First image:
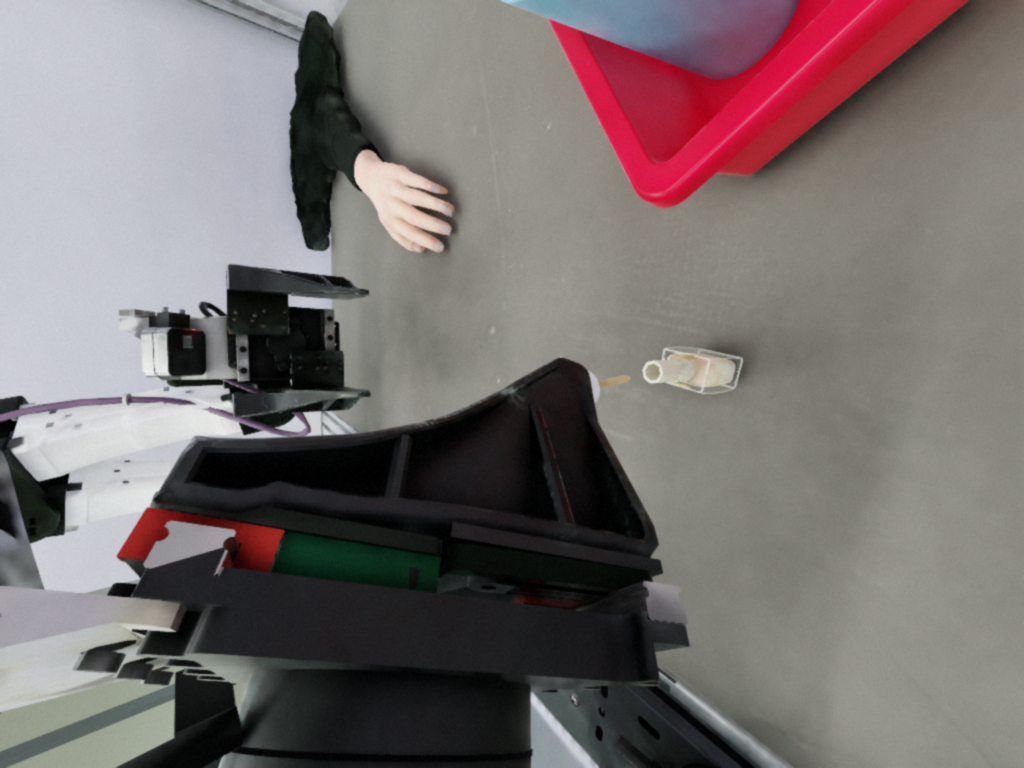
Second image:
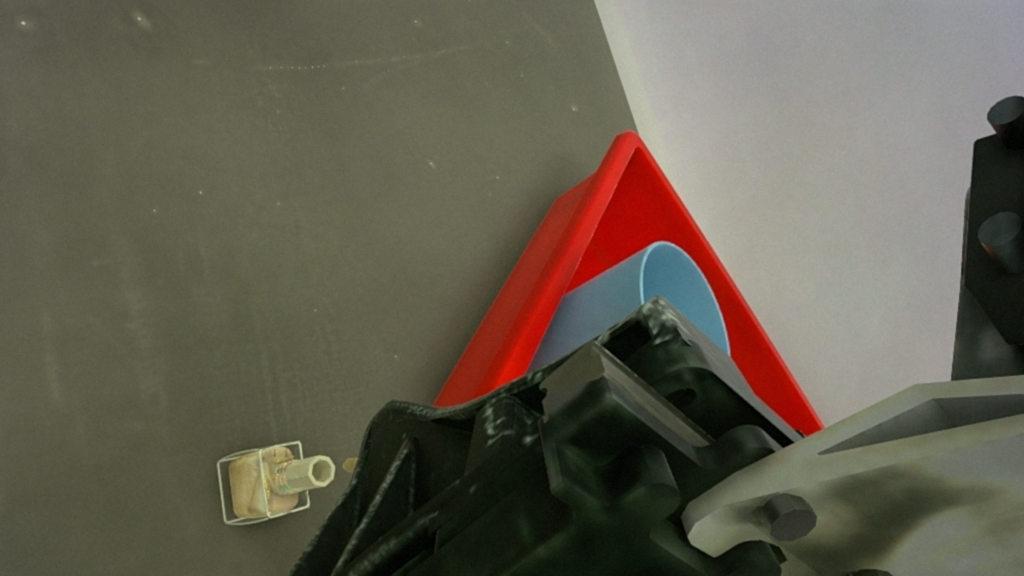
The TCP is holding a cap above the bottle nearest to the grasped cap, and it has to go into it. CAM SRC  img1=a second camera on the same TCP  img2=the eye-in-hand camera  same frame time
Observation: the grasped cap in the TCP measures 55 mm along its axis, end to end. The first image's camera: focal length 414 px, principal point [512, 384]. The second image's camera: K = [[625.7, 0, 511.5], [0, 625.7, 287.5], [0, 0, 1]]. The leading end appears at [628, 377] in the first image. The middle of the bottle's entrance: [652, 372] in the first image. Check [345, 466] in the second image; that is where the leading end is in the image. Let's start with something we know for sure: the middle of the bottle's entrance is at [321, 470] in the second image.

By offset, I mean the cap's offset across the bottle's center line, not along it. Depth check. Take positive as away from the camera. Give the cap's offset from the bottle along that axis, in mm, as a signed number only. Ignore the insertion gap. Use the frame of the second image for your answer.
-2
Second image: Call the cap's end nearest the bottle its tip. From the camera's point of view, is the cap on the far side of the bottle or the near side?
The near side
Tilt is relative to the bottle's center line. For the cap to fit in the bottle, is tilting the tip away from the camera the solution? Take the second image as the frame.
No
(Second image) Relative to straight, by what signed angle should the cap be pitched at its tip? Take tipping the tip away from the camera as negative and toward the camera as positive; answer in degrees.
+6°
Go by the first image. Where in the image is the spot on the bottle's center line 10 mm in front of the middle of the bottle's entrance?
[640, 372]
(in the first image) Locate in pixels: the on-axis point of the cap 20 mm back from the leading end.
[597, 385]
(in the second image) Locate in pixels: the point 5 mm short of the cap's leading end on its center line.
[352, 464]
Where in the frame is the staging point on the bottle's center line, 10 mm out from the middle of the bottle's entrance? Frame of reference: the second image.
[337, 467]
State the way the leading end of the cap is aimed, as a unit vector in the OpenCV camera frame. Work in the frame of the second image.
[-0.65, 0.30, 0.70]
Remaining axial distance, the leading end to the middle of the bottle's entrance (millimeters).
18 mm
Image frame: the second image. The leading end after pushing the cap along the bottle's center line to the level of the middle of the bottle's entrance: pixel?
[316, 472]
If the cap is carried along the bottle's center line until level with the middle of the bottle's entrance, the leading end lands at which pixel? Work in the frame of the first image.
[651, 376]
